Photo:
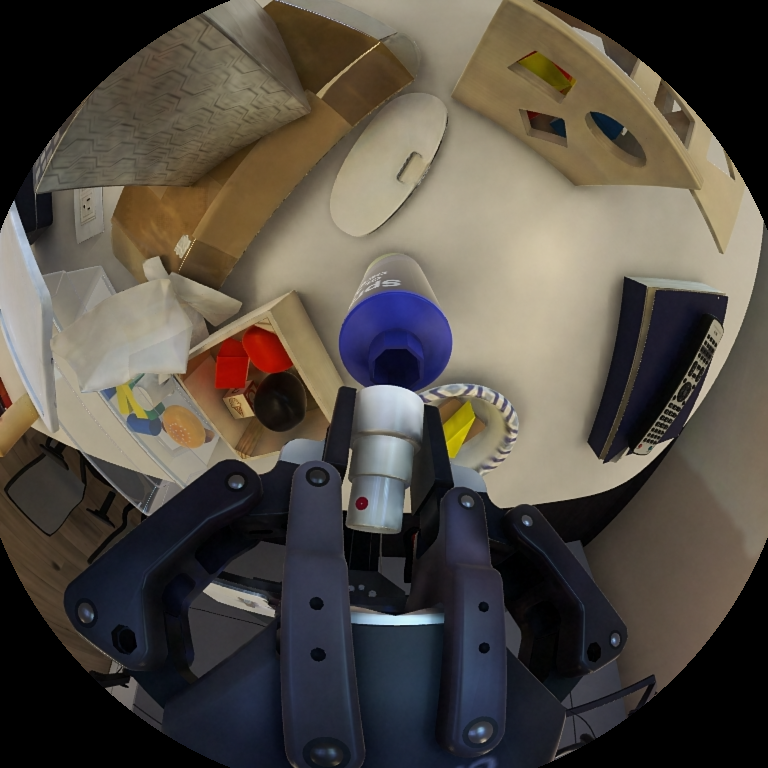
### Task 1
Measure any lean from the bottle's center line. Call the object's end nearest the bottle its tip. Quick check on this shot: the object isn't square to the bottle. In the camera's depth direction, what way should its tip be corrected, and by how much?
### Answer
Away from the camera, 22°

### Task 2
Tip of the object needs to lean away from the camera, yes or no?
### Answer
Yes

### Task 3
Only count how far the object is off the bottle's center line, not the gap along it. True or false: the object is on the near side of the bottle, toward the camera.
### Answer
False

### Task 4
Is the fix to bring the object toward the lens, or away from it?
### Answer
Toward the lens, 11 mm.

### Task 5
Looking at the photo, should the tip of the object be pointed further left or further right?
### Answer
It should be pointed further left.

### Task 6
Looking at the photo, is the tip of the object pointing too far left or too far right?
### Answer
It's pointing too far right.

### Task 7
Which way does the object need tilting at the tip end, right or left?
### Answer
Left

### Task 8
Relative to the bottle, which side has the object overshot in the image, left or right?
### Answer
Left

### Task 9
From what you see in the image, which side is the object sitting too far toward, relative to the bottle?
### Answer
The left
